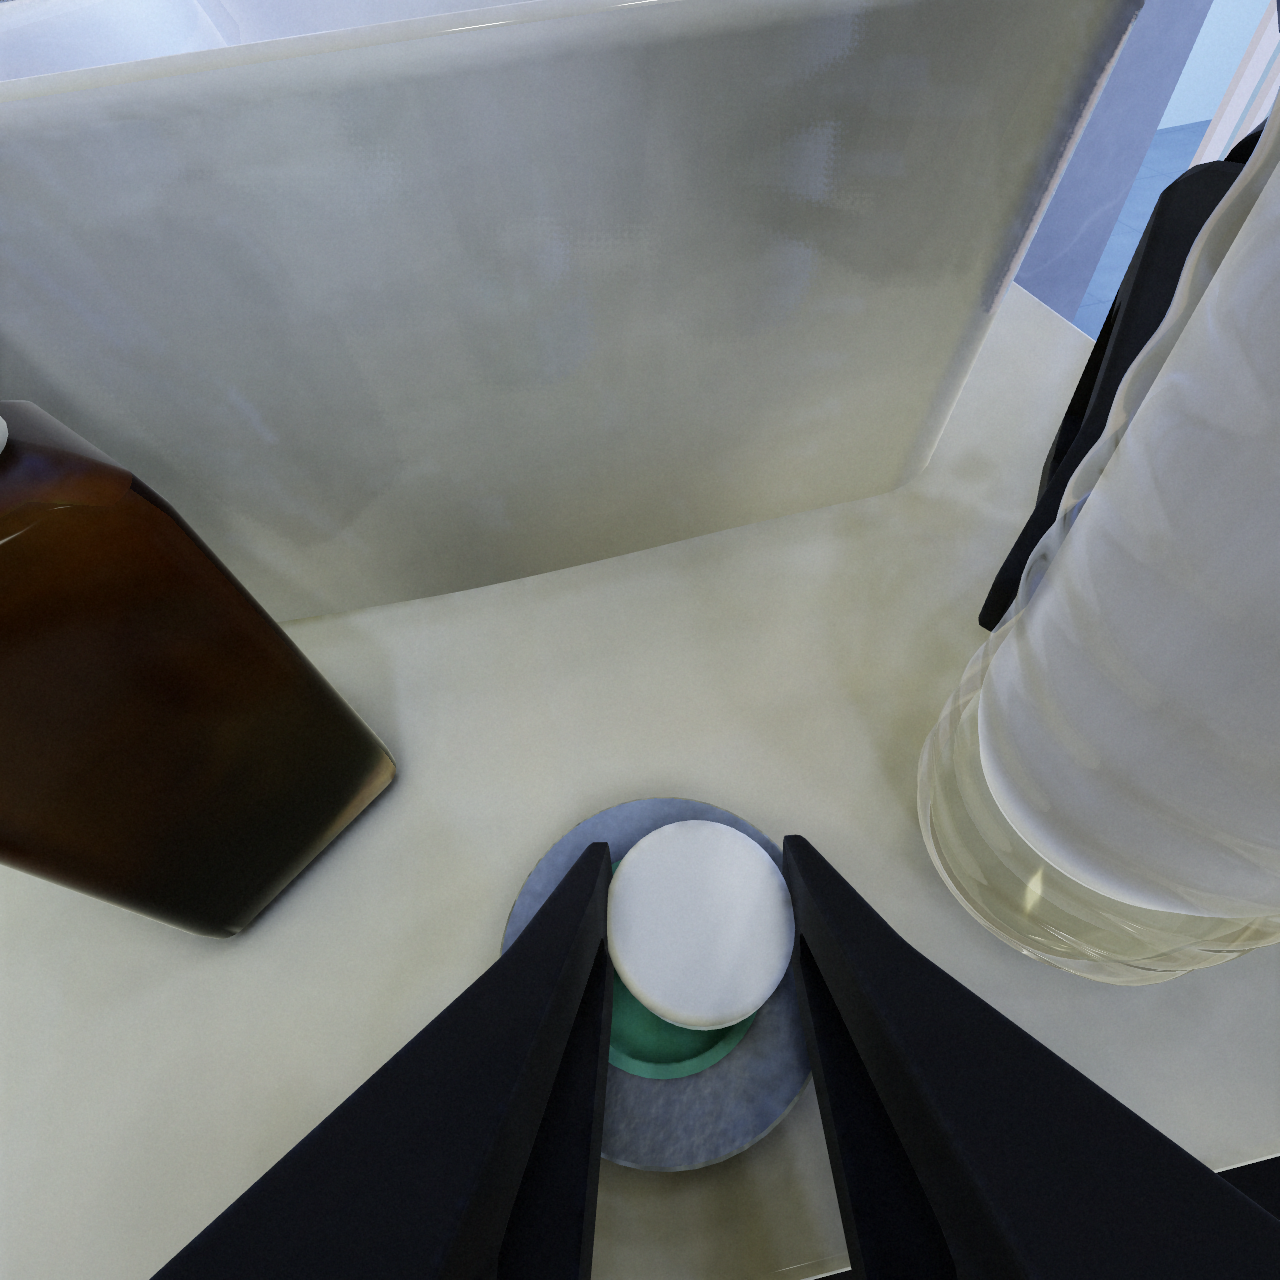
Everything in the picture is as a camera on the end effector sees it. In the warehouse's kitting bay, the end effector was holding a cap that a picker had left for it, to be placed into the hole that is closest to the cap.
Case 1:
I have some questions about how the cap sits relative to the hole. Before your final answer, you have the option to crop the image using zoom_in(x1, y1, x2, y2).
zoom_in(450, 750, 920, 1220)
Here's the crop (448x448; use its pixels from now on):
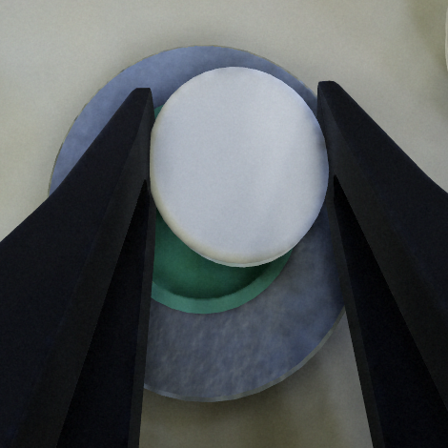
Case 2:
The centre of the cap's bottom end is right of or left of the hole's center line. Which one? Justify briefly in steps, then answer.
Lower end at (237, 169), hole at (201, 193)
Gap along the axis ≈ 3.4 mm
Pushed straight in, it lands at (238, 174)
Its miss has a component of 37.6 px right
Scale that way ≈ 5.31 px/mm
Offset = 37.6 / 5.31 = 7.1 mm
Final answer: Right
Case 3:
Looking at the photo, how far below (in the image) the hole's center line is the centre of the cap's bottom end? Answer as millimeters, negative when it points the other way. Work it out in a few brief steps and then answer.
Lower end at (237, 169), hole at (201, 193)
Gap along the axis ≈ 3.4 mm
Pushed straight in, it lands at (238, 174)
Its miss has a component of 18.4 px up in the image
Scale that way ≈ 5.78 px/mm
Offset = 18.4 / 5.78 = 3.2 mm
Final answer: -3.2
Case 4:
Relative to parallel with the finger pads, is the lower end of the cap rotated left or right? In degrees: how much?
0°
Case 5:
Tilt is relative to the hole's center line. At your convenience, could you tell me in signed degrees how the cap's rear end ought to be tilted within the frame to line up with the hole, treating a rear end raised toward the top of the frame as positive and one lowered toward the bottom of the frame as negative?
+5°
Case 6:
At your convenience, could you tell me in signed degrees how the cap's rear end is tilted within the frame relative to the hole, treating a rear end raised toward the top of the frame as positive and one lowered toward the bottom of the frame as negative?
-5°
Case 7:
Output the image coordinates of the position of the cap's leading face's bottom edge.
(242, 267)
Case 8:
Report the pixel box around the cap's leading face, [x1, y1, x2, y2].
[155, 86, 321, 266]
